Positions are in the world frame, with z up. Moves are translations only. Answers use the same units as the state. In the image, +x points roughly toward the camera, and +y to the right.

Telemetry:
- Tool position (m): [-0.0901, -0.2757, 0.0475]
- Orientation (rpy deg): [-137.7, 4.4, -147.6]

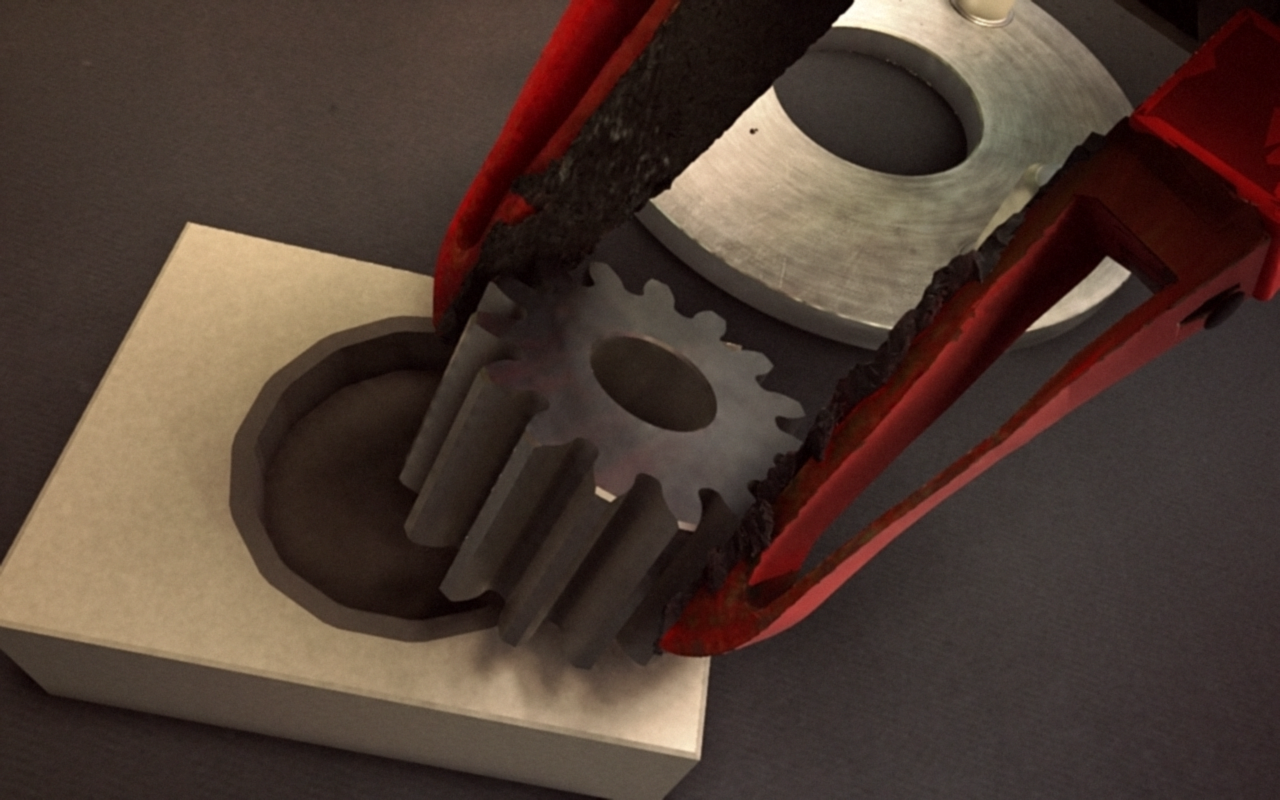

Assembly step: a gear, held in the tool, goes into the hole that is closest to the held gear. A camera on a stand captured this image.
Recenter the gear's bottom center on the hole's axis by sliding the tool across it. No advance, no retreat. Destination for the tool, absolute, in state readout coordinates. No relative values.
[-0.1020, -0.2938, 0.0475]

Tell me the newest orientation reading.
[-137.7, 4.4, -147.6]
